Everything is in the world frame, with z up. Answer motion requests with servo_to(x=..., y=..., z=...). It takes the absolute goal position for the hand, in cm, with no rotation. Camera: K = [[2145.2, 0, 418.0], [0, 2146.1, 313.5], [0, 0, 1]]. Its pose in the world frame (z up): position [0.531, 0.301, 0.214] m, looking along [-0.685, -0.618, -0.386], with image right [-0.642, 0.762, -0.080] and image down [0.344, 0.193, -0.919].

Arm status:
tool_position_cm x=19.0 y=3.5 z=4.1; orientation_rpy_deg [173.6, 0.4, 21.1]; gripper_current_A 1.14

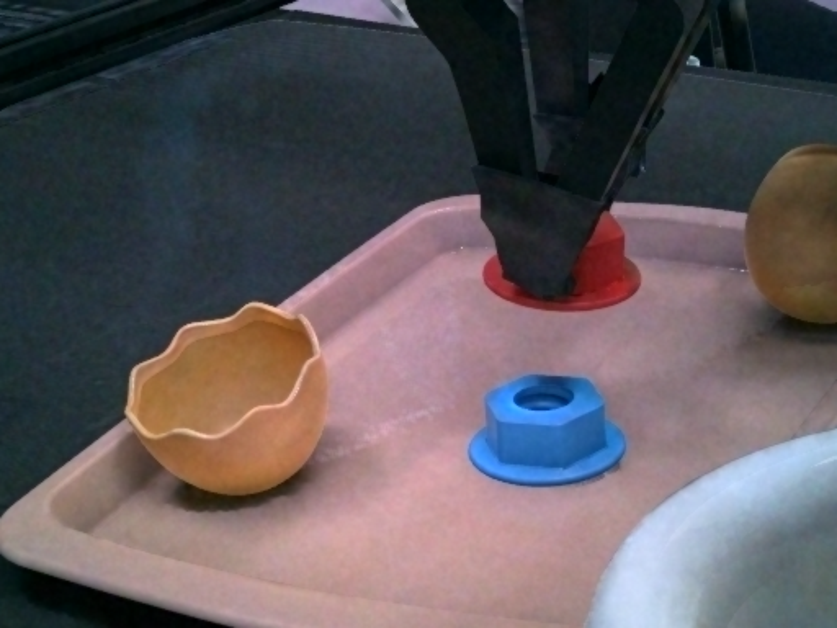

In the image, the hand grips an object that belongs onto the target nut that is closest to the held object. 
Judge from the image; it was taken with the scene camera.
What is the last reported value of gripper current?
1.14 A
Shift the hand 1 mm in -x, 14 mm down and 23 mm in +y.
servo_to(x=18.9, y=5.8, z=2.7)
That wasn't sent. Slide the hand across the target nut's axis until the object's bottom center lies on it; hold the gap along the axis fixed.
servo_to(x=20.3, y=3.8, z=4.1)
